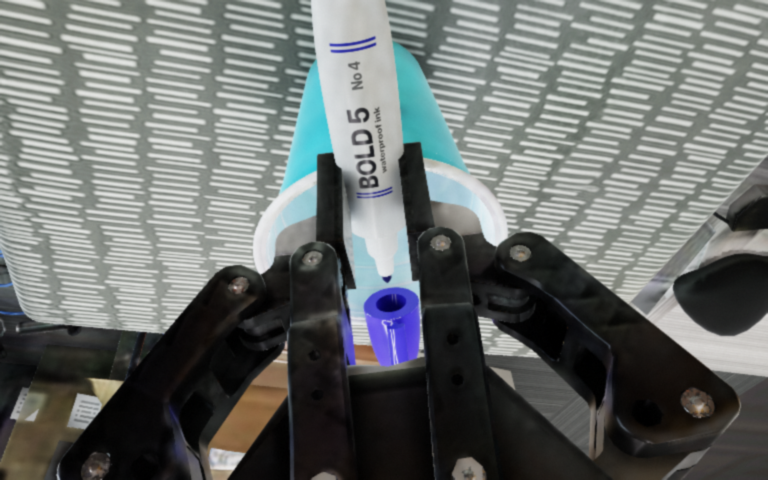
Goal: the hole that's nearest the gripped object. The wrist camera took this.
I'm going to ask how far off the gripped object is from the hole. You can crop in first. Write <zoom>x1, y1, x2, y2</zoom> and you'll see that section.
<zoom>320, 220, 440, 340</zoom>
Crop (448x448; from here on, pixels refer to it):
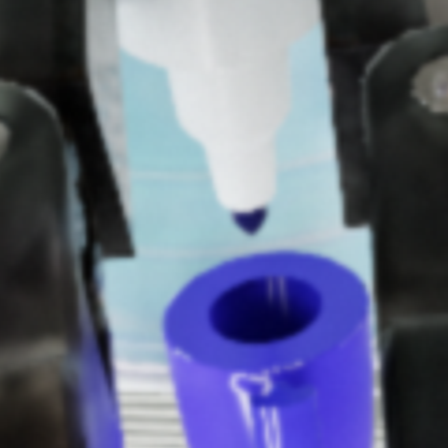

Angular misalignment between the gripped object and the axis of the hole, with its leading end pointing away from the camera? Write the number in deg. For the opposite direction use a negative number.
7

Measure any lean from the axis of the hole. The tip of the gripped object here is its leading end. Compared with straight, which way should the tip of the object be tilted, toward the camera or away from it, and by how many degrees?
Toward the camera, 7°

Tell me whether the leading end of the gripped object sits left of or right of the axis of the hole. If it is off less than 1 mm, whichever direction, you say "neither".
neither

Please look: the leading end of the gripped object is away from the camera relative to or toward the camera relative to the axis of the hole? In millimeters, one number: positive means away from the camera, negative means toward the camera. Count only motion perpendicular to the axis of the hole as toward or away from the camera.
3

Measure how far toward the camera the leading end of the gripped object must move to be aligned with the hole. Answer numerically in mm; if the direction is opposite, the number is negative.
3
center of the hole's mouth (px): (265, 310)
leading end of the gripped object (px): (252, 233)
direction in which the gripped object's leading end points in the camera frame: [0.09, 0.60, 0.80]
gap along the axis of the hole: 10 mm
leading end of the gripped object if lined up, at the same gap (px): (257, 251)
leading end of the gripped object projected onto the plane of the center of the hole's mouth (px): (260, 292)
